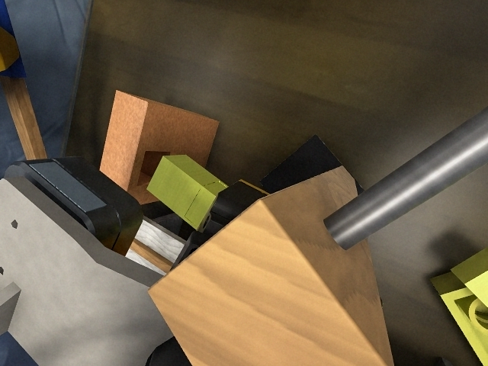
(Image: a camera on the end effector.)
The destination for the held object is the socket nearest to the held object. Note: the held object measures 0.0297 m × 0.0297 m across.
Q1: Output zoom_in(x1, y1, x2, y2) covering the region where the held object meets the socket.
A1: zoom_in(100, 60, 280, 240)
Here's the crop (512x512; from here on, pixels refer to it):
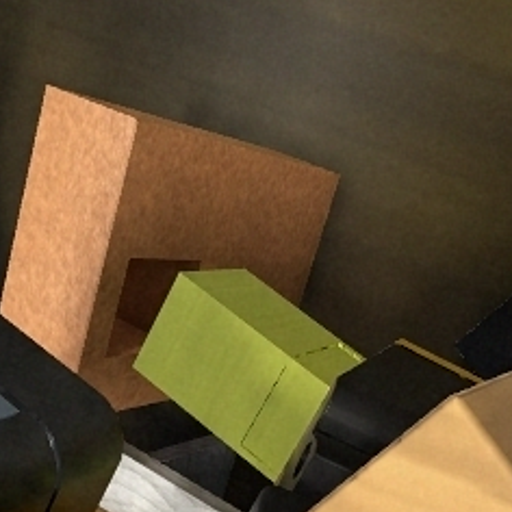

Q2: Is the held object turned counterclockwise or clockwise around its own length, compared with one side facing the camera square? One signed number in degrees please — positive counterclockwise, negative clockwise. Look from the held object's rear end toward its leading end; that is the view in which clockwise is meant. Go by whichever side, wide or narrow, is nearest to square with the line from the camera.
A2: +27

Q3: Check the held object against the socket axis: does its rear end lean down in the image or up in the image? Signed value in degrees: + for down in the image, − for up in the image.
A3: +11

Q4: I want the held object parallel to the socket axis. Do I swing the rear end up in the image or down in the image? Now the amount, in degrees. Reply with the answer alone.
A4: 11 degrees up

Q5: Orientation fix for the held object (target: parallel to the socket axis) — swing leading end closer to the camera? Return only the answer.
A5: No

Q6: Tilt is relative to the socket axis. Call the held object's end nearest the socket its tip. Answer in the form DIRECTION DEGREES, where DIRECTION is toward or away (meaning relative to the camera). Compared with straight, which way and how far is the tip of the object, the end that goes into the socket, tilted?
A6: toward 8

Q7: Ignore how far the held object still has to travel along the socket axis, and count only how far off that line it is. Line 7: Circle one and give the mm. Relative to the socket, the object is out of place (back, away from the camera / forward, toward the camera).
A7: Forward, toward the camera, 18.5 mm

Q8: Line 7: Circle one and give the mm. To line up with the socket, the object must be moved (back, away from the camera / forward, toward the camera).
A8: Back, away from the camera, 18.5 mm
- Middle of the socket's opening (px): (155,306)
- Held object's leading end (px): (191,315)
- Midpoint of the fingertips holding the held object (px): (368,460)
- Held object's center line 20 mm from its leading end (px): (245,357)
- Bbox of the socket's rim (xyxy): [104, 257, 201, 357]
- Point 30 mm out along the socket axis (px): (230,343)
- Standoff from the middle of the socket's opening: 26.3 mm
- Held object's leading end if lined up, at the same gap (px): (220,339)
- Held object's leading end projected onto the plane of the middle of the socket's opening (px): (121,281)
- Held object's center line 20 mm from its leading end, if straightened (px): (248,343)
